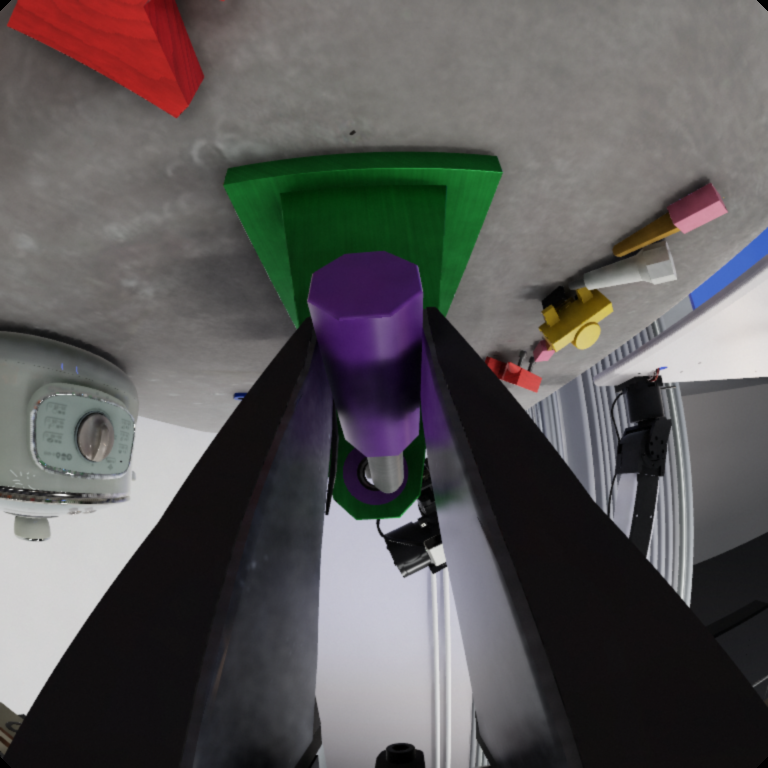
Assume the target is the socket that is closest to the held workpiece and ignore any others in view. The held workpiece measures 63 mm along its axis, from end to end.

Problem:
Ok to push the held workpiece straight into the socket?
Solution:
No. Tilt the held workpiece's tail end 3 deg right and 23 deg down in the image, pivoting on its leading end. Shift the held workpiece 3.5 mm left and 2.8 mm up in the image. Then guide it straight in.

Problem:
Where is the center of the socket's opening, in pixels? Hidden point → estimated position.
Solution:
[375, 472]

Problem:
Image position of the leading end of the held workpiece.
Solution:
[388, 483]

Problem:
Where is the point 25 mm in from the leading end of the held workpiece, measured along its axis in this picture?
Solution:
[382, 435]

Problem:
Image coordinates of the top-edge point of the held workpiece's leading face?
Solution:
[388, 471]

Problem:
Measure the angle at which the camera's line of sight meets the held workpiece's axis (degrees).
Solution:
23

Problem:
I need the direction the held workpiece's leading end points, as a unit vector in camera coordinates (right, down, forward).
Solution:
[0.06, 0.62, 0.78]

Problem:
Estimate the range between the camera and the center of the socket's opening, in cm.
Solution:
10.2 cm

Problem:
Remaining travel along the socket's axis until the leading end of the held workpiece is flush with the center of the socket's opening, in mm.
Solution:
Hard to tell when looking along the axis: probably 0 to 8 mm. A side view would help.

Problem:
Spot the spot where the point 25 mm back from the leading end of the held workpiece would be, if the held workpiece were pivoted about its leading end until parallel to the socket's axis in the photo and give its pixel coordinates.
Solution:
[389, 484]

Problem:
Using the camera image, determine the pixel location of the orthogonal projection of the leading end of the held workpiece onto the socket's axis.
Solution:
[375, 472]

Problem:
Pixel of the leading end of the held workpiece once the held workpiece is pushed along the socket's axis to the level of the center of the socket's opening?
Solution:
[388, 482]
